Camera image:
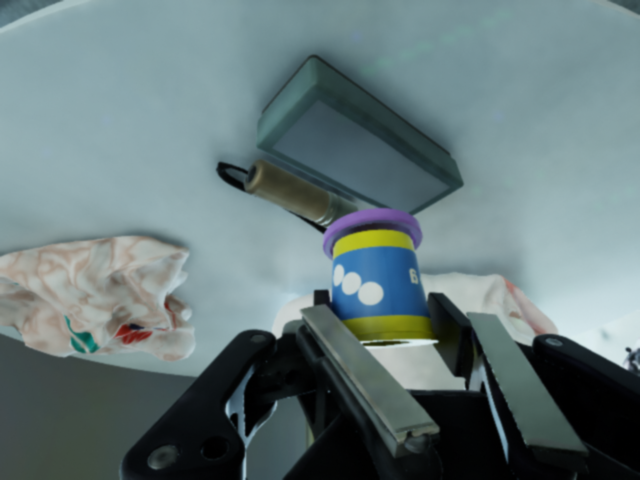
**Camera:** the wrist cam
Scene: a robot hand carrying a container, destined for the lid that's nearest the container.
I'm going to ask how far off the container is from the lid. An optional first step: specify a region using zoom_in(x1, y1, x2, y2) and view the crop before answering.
zoom_in(270, 190, 480, 400)
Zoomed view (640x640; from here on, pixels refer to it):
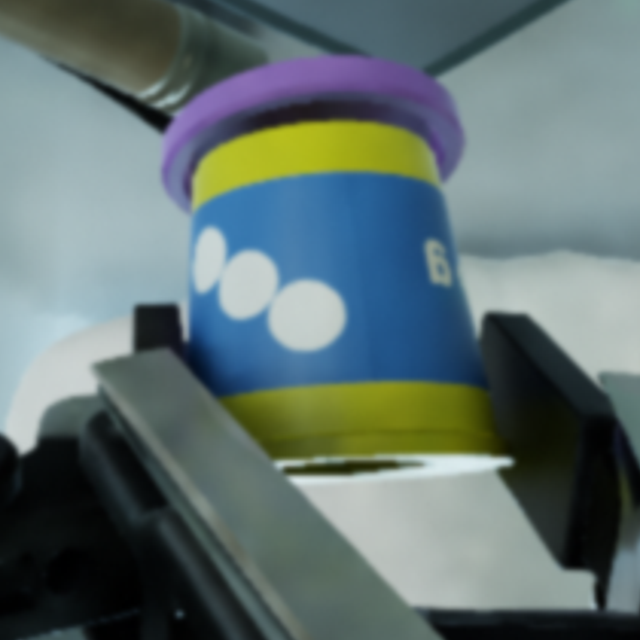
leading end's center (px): (311, 165)
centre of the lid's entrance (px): (311, 172)
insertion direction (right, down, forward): [-0.03, -0.86, 0.52]
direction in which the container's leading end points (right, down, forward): [-0.03, -0.93, 0.36]
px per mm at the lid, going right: 5.9
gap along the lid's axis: 4.8 mm
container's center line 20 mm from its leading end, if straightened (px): (326, 280)
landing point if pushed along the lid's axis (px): (307, 139)
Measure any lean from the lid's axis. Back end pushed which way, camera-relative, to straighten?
Toward the camera.
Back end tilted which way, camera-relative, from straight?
Away from the camera.
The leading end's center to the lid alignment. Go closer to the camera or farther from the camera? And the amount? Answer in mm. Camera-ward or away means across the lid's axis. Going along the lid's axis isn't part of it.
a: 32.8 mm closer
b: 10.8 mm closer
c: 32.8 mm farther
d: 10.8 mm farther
d
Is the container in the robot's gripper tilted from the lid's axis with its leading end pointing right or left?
right
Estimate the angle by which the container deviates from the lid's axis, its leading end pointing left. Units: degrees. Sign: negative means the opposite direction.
-2
